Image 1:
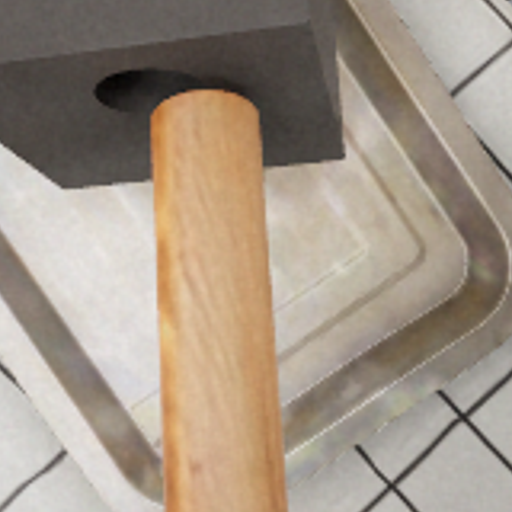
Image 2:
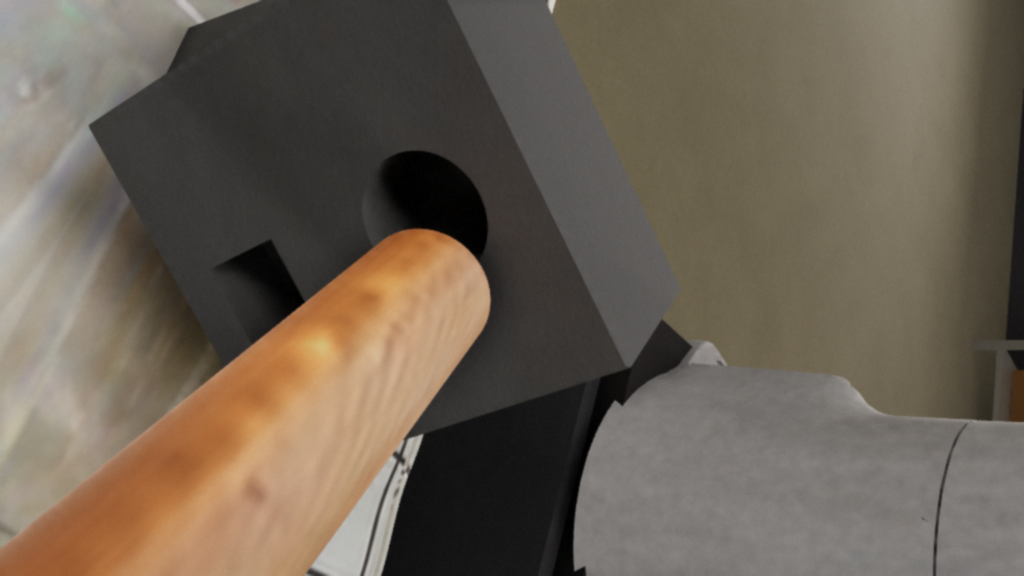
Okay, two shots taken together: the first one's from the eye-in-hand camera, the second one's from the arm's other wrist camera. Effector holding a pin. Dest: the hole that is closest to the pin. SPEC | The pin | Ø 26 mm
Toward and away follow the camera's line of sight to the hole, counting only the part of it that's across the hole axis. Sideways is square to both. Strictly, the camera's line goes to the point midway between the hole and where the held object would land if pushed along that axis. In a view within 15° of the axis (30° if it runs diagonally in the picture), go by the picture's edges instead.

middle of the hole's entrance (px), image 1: (151,92)
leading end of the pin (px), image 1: (205,116)
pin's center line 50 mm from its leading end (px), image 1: (215,312)
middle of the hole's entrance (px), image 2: (423,219)
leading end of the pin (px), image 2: (426,292)
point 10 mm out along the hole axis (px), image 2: (399,234)
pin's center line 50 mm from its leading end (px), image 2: (318,406)
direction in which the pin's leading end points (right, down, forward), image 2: [0.24, -0.33, 0.91]
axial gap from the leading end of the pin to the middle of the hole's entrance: 6.6 mm
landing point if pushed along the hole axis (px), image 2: (441,280)
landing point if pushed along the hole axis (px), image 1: (203,90)
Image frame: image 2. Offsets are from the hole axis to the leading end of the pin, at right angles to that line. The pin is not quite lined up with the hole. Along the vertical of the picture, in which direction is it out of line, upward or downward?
Downward
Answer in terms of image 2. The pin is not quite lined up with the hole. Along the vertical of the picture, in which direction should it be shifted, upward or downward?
Upward
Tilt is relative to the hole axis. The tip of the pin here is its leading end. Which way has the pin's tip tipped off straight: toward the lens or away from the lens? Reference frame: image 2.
Away from the lens, by 8°.
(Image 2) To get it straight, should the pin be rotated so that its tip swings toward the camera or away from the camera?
Toward the camera
